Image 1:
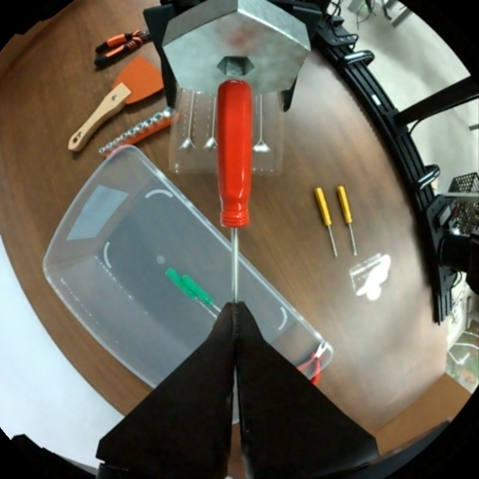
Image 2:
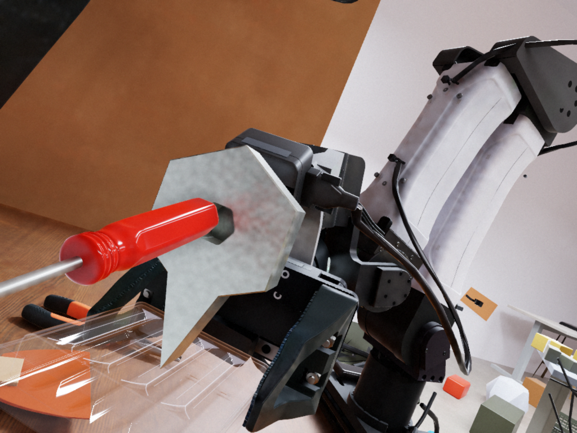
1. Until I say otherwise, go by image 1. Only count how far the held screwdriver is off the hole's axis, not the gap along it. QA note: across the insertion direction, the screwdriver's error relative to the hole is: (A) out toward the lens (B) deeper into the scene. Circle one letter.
A

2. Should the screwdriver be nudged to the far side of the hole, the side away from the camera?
Yes

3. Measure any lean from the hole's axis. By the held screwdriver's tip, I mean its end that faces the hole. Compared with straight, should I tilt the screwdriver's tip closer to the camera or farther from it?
Farther from the camera.
